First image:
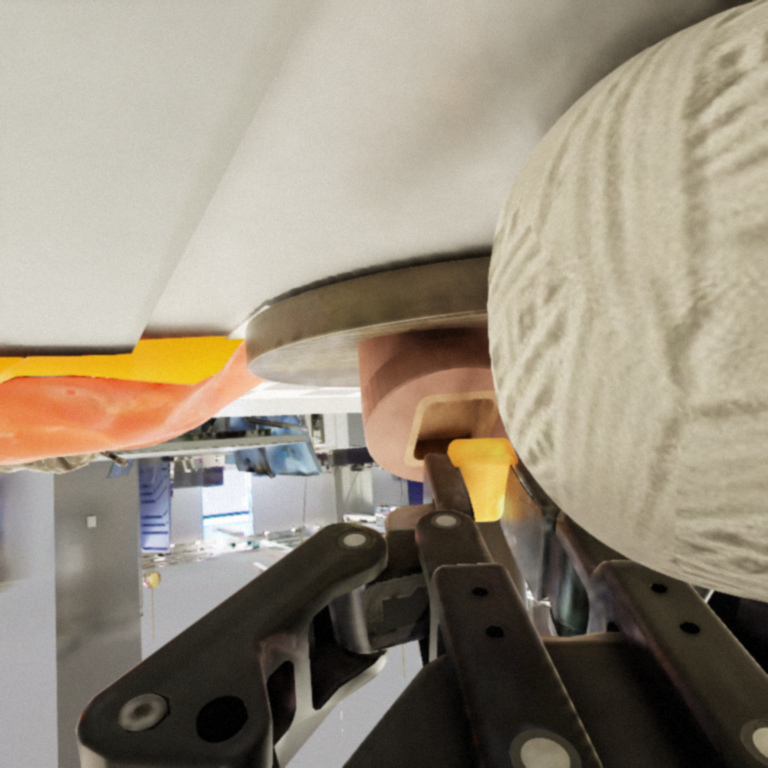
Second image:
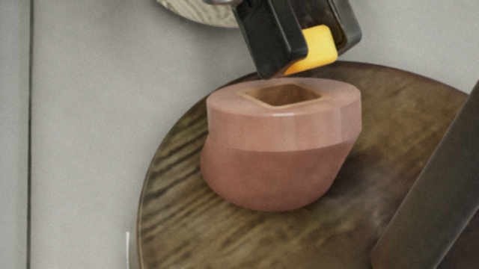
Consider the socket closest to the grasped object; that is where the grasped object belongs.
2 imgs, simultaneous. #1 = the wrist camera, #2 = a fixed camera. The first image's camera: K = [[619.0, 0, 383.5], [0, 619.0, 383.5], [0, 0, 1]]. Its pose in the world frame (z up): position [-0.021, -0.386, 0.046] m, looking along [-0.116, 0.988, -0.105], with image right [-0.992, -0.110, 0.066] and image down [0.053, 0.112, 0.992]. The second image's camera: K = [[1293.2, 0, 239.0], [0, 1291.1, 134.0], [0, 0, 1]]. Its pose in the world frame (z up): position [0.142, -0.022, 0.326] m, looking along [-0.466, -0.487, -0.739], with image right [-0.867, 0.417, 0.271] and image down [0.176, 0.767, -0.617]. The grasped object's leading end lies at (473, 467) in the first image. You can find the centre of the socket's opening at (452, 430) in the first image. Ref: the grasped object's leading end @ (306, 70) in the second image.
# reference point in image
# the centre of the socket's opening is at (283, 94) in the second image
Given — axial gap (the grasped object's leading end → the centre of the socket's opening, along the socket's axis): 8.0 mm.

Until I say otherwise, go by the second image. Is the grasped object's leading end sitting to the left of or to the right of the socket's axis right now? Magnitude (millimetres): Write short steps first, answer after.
Leading end at (306, 70), socket at (283, 94)
Gap along the axis ≈ 8.0 mm
Pushed straight in, it lands at (307, 95)
Its miss has a component of 24.0 px to the right
Scale that way ≈ 3.25 px/mm
Offset = 24.0 / 3.25 = 7.4 mm
=> right, 7.4 mm
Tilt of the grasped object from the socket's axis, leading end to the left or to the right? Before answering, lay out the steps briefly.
Leading end at (306, 70)
10 mm back along its center line: (297, 38)
If it were straight, that would be at (305, 37)
The difference has a component of 7.2 px to the left
At about 3.3 px/mm, that's 7.2 / 3.3 = 2.2 mm
Its tail end leans asin(2.2 / 10) = 13° that way, so its leading end points to the right
=> right
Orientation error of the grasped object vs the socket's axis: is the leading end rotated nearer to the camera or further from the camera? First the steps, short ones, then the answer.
If it were straight, the grasped object would be seen about 77° from end-on
It's seen about 88° from end-on
Its tail end leans 88 - 77 = 11° further from the camera, so its leading end points nearer to the camera
=> nearer
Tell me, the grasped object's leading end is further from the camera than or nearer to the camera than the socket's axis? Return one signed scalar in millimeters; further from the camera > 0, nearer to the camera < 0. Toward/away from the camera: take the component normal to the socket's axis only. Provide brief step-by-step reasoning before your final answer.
The second image: leading end at (306, 70), socket at (283, 94)
The first image: leading end at (473, 467), socket at (452, 430)
Let g be the gap along the axis, d the offset away from the second image's camera, and s the offset to the right in the second image
s ≈ 7.4 mm
In the second image it looks 7.2 mm out along the axis: 0.97 g + 0.23 d = 7.2
In the first image it looks 2.9 mm across the axis (right is positive): 0.74 d + 0.67 s = 2.9
Solving: g = 8.1 mm, d = -2.8 mm
=> -2.8
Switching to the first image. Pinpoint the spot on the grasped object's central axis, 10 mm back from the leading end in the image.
(479, 490)
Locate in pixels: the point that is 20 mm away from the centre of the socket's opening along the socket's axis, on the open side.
(468, 490)
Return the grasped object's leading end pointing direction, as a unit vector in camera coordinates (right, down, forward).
[-0.04, -0.48, 0.88]
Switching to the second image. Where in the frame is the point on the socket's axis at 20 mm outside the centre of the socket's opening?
(280, 31)
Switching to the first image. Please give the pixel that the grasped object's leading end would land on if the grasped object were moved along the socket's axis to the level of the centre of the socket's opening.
(466, 444)
